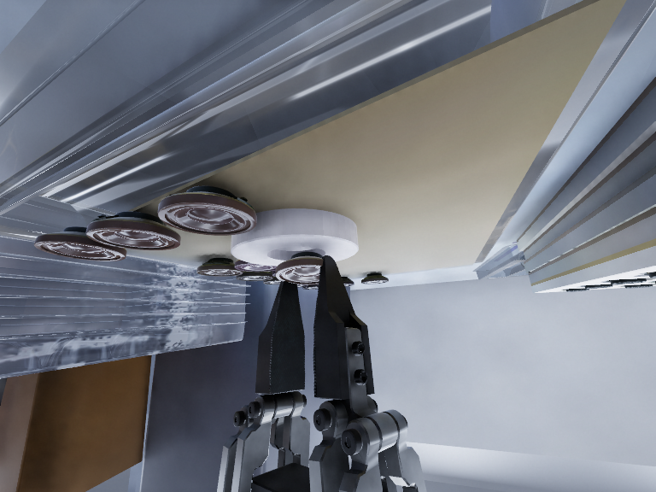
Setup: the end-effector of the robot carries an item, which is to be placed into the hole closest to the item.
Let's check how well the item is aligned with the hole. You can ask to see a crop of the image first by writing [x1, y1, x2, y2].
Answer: [210, 190, 340, 320]
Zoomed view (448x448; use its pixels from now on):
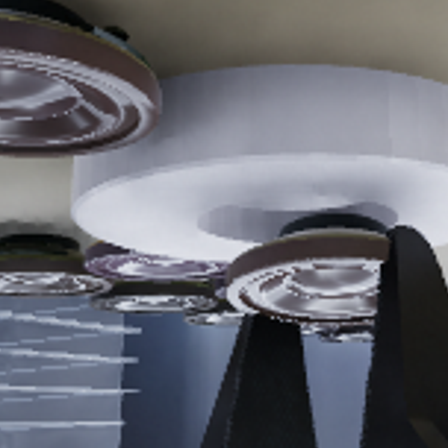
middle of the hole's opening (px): (298, 222)
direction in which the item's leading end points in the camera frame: [-0.04, -0.91, 0.42]
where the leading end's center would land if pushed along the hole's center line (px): (334, 213)
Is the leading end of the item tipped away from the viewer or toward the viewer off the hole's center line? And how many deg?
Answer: 9 degrees away
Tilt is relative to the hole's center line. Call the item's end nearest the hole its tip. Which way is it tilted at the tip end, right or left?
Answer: right
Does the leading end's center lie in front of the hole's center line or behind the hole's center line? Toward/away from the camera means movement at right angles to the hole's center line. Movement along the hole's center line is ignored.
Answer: in front
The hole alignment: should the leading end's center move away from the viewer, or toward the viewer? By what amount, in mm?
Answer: 5.8 mm away
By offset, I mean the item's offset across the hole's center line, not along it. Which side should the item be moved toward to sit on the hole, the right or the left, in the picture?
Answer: left
